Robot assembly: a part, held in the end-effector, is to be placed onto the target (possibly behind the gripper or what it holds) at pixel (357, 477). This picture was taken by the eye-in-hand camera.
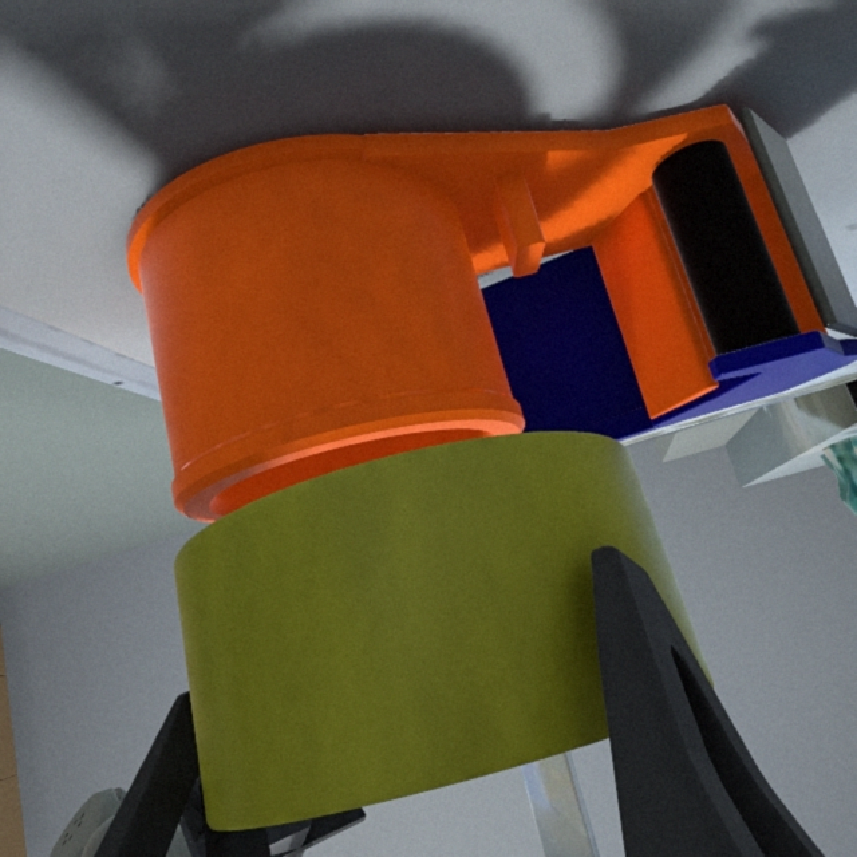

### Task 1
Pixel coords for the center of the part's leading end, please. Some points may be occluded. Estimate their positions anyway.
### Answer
(409, 521)
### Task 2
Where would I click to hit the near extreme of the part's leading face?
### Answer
(400, 451)
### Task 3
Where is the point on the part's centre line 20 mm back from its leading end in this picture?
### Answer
(432, 616)
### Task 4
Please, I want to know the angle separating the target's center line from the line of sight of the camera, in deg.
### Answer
79.2
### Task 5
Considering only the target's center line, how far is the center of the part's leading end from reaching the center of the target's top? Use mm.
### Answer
12.0 mm
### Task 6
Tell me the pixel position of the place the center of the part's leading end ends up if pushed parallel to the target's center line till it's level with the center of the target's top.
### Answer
(395, 467)
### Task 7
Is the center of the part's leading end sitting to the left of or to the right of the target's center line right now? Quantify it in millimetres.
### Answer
8.3 mm right
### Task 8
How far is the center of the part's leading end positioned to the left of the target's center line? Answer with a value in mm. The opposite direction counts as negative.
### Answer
-8.3
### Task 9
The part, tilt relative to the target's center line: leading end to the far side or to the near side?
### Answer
Far side
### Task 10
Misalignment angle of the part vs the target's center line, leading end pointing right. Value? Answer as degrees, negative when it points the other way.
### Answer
+0.4
